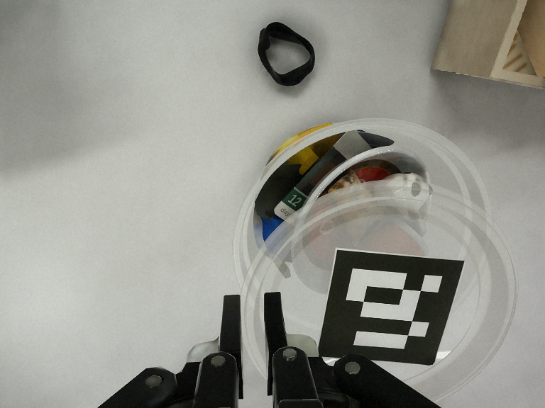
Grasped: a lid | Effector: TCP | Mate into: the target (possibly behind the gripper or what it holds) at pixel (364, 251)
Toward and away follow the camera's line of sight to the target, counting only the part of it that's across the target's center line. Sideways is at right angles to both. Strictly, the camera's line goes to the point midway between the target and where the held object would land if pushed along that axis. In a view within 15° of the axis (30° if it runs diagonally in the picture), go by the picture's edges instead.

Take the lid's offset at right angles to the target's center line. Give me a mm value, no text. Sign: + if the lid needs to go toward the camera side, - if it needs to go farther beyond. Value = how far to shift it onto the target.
22.8
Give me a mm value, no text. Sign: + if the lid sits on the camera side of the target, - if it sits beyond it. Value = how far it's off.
-22.8
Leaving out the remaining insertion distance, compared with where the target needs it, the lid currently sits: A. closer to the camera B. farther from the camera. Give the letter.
B
